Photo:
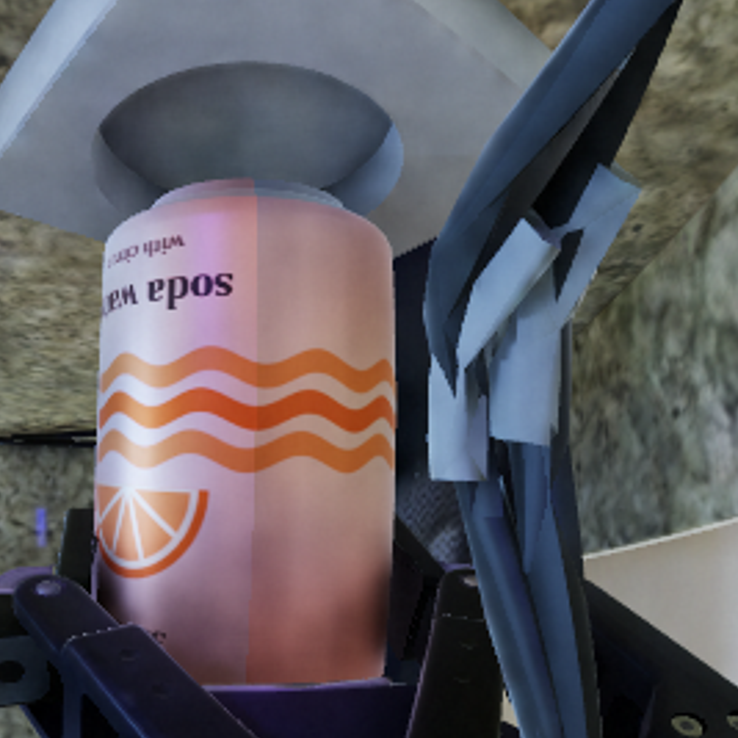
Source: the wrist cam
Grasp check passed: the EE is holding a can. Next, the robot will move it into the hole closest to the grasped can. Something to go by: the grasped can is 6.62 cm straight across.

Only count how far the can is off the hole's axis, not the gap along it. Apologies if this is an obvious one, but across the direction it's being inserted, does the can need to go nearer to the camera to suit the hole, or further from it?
nearer
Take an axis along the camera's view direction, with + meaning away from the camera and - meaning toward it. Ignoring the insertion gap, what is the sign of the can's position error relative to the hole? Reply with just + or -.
+
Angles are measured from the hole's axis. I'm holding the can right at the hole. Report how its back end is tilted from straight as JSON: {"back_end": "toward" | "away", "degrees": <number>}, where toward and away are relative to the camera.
{"back_end": "away", "degrees": 13}
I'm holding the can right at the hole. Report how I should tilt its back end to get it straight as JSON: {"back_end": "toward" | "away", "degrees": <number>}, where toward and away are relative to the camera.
{"back_end": "toward", "degrees": 13}
